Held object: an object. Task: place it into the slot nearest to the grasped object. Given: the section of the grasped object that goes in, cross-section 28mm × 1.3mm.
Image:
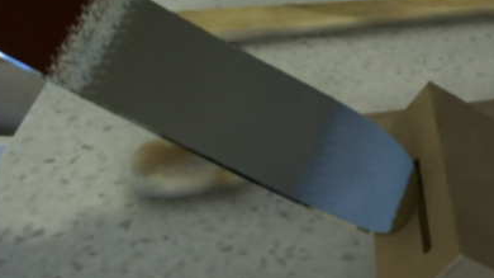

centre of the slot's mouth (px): (420, 202)
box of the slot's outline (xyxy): [412, 159, 431, 252]
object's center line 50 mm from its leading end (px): (216, 100)
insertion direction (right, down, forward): [0.83, 0.45, 0.34]
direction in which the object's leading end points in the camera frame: [0.83, 0.44, 0.34]
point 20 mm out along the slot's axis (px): (345, 165)
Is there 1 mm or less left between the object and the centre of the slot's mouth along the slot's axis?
yes
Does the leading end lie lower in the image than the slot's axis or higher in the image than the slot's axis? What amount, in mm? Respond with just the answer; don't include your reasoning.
0 mm
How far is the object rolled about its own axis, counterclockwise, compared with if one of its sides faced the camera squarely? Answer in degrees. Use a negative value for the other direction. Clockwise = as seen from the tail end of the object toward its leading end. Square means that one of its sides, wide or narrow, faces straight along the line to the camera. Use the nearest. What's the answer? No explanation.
+34
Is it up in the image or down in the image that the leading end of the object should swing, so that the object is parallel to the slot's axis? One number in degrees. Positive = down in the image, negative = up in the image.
0
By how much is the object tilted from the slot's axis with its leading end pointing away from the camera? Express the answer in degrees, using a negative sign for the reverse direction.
0
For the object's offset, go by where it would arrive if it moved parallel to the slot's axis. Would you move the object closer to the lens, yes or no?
Yes
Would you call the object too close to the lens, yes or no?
No
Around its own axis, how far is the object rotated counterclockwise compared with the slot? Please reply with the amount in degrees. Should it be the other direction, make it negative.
-21
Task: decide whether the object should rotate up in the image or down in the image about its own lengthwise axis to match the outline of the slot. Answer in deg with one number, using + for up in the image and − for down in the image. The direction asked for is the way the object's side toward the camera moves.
+21
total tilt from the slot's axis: 0 deg
